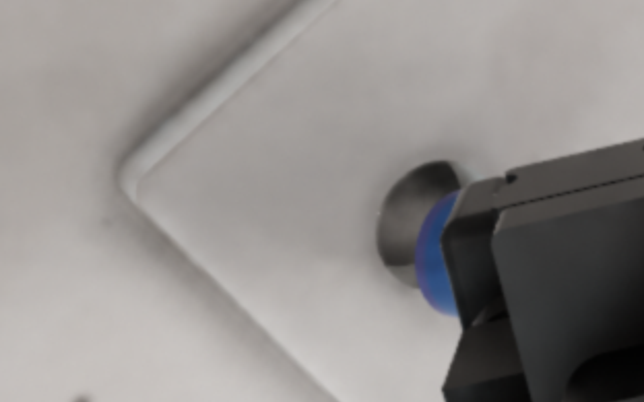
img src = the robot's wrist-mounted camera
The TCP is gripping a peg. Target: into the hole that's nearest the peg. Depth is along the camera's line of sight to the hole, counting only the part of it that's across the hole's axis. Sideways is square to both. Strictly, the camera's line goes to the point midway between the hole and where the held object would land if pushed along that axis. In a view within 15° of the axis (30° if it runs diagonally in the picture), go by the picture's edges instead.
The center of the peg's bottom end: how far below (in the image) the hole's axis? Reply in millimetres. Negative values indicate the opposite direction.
1.7
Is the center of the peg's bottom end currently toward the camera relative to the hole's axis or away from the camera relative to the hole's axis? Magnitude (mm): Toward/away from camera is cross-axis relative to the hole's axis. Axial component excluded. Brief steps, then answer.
Leading end at [460, 252], hole at [439, 225]
Gap along the axis ≈ 5.8 mm
Pushed straight in, it lands at [444, 243]
Its miss has a component of 13.7 px away from the camera
Scale that way ≈ 6.92 px/mm
Offset = 13.7 / 6.92 = 2.0 mm
Answer: Away, 2.0 mm
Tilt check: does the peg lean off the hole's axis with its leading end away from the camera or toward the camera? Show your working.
Leading end at [460, 252]
10 mm back along its center line: [514, 257]
If it were straight, that would be at [490, 270]
The difference has a component of 17.6 px away from the camera
At about 7.25 px/mm, that's 17.6 / 7.25 = 2.4 mm
Its rear end leans asin(2.4 / 10) = 14° that way, so its leading end points toward the camera
Answer: Toward
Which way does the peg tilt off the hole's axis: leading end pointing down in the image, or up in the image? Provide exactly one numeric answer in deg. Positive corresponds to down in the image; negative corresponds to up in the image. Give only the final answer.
16
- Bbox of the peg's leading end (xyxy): [412, 189, 505, 316]
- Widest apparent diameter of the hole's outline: 133 px
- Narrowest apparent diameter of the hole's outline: 116 px
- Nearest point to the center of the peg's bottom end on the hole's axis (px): [455, 234]
